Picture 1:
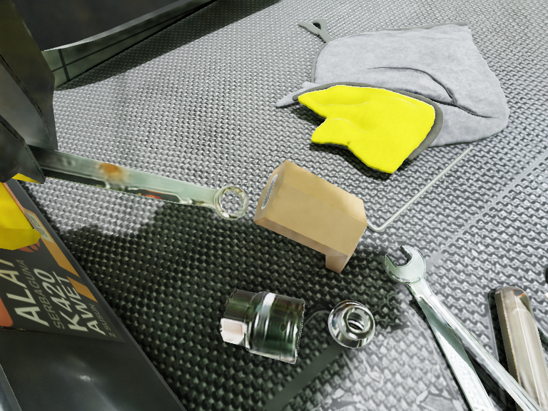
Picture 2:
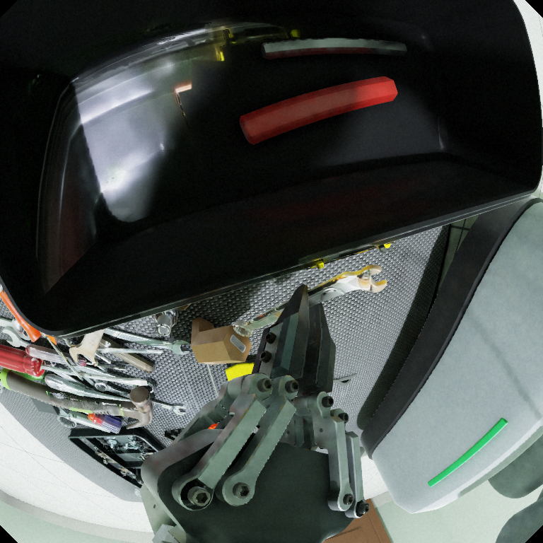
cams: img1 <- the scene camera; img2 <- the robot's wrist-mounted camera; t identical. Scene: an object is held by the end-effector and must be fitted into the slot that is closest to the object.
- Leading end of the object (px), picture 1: x=247, y=206
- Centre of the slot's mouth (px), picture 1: x=269, y=191
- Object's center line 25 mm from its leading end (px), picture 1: x=193, y=193
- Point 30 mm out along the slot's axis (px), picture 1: x=209, y=162
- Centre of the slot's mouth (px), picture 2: x=238, y=343
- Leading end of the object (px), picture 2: x=238, y=330
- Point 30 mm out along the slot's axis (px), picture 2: x=265, y=339
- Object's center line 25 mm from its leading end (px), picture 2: x=255, y=324
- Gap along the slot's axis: 6.2 mm
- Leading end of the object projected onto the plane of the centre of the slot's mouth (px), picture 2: x=232, y=331
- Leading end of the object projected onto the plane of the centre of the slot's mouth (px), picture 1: x=258, y=212

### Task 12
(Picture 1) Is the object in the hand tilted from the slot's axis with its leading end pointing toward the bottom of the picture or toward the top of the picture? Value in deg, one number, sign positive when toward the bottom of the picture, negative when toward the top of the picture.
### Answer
-10

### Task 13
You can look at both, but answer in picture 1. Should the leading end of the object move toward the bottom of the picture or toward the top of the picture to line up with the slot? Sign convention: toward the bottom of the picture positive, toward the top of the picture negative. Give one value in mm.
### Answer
-10.9

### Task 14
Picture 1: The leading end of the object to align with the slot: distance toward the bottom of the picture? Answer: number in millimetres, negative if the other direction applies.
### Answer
-10.9

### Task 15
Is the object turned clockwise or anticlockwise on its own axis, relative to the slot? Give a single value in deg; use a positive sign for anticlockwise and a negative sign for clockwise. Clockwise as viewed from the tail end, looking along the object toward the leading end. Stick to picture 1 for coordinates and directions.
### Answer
1

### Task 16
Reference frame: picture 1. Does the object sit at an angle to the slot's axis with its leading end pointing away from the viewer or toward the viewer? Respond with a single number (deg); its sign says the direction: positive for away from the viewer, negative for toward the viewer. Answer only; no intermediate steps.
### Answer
10

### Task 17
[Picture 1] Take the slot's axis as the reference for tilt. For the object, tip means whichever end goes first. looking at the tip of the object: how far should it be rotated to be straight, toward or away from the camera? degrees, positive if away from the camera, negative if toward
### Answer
-10°

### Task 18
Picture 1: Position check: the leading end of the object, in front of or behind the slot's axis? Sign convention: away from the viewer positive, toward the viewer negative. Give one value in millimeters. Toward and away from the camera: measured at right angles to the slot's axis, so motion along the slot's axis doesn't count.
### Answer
1.5

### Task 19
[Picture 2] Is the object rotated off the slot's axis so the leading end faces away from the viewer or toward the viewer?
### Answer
Away

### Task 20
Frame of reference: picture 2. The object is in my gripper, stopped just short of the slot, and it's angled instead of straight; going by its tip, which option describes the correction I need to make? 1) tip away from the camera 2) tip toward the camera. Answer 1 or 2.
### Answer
2
